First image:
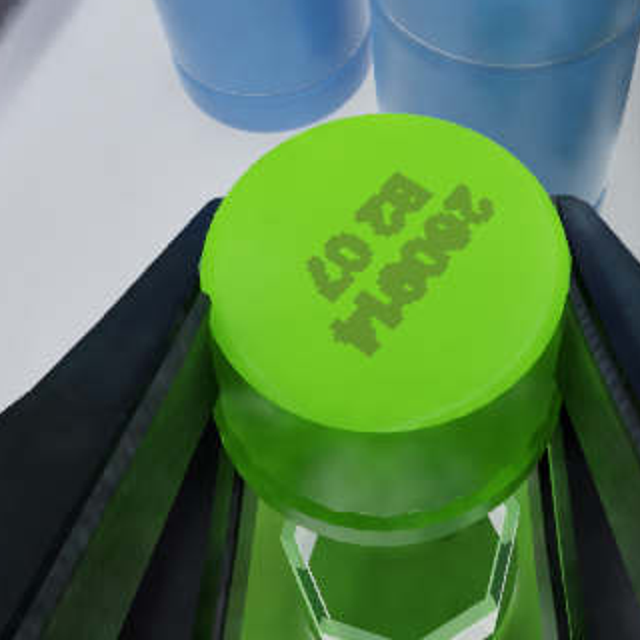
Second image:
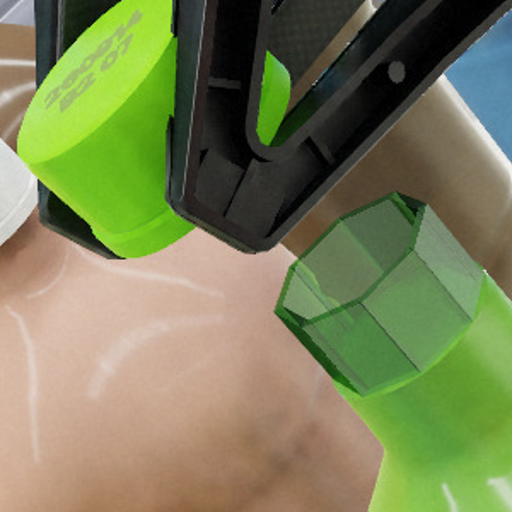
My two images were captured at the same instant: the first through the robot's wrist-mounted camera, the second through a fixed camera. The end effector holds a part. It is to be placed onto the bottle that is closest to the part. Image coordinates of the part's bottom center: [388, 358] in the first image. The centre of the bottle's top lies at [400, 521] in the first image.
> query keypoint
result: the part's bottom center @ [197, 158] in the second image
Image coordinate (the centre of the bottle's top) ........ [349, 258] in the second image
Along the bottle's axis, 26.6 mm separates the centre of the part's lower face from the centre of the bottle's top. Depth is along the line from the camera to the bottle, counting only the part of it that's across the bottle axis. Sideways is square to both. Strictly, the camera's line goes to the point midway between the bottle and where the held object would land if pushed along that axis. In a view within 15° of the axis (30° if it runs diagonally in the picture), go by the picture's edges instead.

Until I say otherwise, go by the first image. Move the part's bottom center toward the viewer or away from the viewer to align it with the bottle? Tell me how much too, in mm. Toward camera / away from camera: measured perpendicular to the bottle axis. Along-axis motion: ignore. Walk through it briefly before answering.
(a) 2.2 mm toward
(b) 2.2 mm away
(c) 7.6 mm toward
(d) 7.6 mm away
The first image: bottom at [388, 358], bottle at [400, 521]
The second image: bottom at [197, 158], bottle at [349, 258]
Let g be the gap along the axis, d the offset away from the first image's camera, and s the offset to the right in the first image
s ≈ 1.0 mm
In the first image it looks 13.5 mm out along the axis: 0.23 g + 0.97 d - 0.02 s = 13.5
In the second image it looks 22.5 mm out along the axis: 0.9 g - 0.25 d + 0.34 s = 22.5
Solving: g = 26.7 mm, d = 7.6 mm
=> c
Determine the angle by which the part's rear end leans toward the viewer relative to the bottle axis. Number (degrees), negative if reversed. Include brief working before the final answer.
If it were straight, the part would be seen about 21° from end-on
It's seen about 28° from end-on
Its rear end leans 28 - 21 = 7° away from the viewer, so its bottom points toward the viewer
=> -7
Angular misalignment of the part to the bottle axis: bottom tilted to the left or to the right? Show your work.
Bottom at [388, 358]
10 mm back along its center line: [387, 301]
If it were straight, that would be at [383, 314]
The difference has a component of 5.8 px to the right
At about 11.73 px/mm, that's 5.8 / 11.73 = 0.5 mm
Its rear end leans asin(0.5 / 10) = 3° that way, so its bottom points to the left
=> Left
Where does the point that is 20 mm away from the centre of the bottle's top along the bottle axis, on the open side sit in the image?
[392, 466]
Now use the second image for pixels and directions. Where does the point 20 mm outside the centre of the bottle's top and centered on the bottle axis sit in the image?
[260, 153]
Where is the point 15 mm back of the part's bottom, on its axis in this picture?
[114, 83]
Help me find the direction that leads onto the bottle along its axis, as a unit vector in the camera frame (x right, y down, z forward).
[0.57, 0.69, 0.45]
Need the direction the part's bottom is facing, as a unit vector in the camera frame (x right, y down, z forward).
[0.65, 0.60, 0.47]
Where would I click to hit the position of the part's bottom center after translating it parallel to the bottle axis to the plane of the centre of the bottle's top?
[319, 298]
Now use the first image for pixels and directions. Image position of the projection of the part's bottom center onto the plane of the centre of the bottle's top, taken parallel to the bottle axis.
[399, 448]
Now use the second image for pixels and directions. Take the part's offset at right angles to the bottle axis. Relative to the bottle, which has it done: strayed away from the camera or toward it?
toward
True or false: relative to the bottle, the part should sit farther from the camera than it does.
True
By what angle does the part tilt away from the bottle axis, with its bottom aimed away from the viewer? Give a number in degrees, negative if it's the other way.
1
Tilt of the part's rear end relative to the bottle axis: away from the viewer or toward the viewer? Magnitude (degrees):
Toward, 1 degree
